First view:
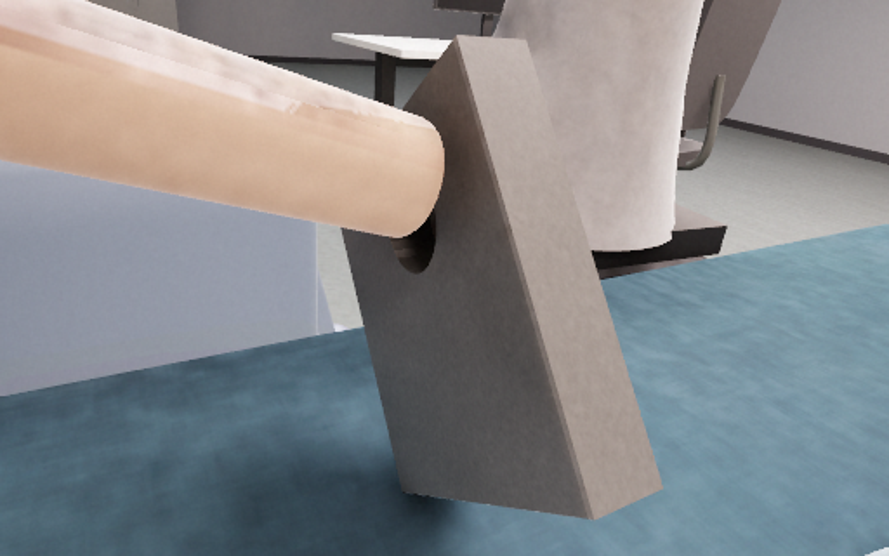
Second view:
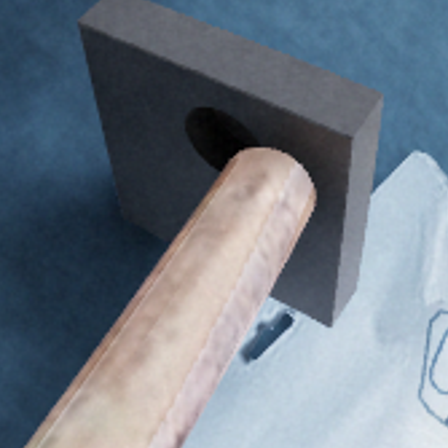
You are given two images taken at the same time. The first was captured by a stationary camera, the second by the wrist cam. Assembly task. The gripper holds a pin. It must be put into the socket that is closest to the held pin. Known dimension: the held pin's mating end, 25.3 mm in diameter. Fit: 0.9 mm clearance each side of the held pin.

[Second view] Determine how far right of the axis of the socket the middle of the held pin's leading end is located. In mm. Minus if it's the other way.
17

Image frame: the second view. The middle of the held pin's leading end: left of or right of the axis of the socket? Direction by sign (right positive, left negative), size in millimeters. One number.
17

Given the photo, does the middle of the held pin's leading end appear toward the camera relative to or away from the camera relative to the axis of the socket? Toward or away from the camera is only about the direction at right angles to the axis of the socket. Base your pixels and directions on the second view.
toward

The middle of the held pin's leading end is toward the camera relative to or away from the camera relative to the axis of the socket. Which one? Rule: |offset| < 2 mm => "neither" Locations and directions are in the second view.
toward

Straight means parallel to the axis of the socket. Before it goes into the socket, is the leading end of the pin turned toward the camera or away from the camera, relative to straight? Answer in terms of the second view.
away

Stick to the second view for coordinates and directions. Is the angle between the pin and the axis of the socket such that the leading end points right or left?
left

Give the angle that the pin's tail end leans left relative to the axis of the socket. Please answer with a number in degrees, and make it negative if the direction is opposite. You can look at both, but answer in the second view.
-4
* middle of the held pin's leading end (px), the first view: (414, 180)
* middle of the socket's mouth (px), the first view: (409, 219)
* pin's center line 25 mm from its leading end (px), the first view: (302, 150)
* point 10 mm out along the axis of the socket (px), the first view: (371, 223)
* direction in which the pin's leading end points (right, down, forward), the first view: [0.81, 0.13, 0.58]
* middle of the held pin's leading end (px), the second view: (272, 183)
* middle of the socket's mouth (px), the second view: (224, 145)
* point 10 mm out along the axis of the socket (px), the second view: (204, 168)
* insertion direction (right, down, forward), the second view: [0.60, -0.64, 0.48]
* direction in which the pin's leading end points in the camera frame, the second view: [0.46, -0.53, 0.71]
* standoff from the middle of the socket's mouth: 6 mm
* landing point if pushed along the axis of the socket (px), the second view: (284, 167)
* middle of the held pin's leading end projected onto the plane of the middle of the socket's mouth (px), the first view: (440, 178)

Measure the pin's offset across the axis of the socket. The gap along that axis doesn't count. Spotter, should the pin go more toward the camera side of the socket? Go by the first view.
No
